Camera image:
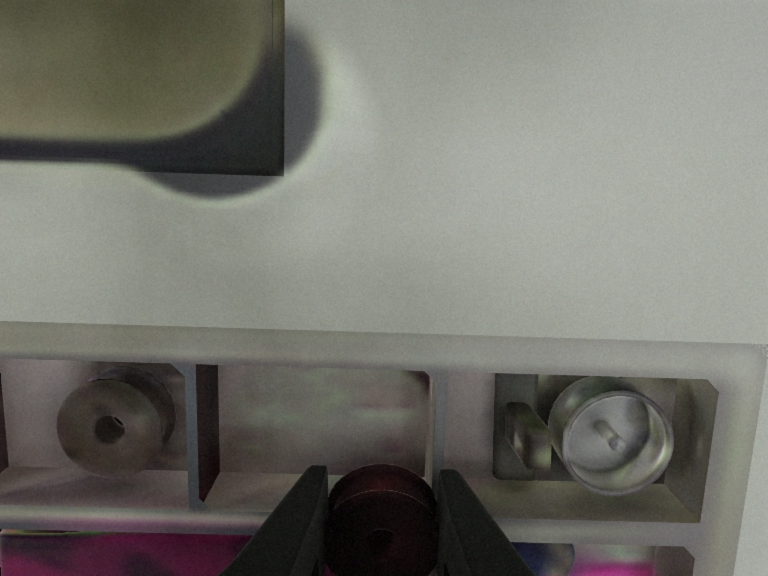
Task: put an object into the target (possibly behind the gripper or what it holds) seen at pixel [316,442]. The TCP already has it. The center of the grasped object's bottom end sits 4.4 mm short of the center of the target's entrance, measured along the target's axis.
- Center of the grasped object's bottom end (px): [381, 512]
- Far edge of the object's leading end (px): [375, 558]
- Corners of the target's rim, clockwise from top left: [194, 363], [438, 370], [430, 516], [198, 510]
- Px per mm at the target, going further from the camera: 5.0
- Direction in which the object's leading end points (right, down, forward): [0.00, -0.29, 0.96]
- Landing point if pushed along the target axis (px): [381, 499]
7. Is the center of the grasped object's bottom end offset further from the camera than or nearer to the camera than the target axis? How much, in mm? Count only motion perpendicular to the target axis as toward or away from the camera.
10.3 mm further
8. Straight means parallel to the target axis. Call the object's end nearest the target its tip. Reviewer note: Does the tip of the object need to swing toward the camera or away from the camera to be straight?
The tip needs to swing 6° away from the camera.
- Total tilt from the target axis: 6 degrees
